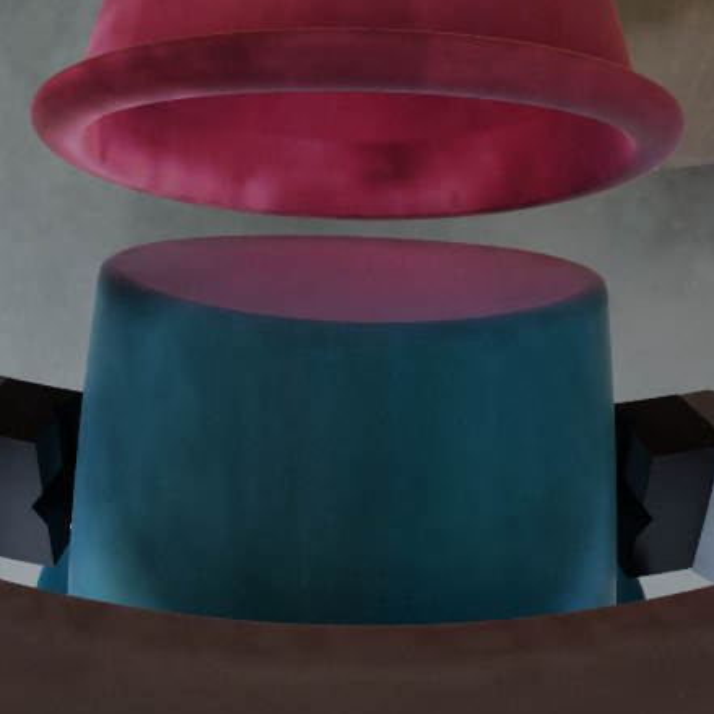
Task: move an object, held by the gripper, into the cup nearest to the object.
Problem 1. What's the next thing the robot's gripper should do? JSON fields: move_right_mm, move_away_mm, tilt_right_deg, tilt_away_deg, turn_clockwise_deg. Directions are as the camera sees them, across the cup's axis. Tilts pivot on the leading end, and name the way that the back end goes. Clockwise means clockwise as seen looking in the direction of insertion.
{"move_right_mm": 0.1, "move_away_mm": -4.7, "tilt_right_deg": 1, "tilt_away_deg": -14, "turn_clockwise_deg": 0}
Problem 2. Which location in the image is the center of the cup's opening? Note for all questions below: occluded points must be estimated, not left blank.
(356, 177)
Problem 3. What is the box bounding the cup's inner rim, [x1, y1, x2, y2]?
[77, 94, 634, 216]
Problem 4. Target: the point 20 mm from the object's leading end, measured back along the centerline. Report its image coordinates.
(347, 427)
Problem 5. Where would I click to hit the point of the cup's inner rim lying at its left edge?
(93, 165)
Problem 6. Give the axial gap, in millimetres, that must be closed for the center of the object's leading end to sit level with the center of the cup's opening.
9.4 mm
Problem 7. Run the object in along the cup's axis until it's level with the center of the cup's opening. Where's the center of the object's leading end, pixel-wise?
(354, 185)
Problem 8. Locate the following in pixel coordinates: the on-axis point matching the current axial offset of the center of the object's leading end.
(354, 262)
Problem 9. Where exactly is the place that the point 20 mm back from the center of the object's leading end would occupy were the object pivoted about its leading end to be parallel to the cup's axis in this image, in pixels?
(350, 438)
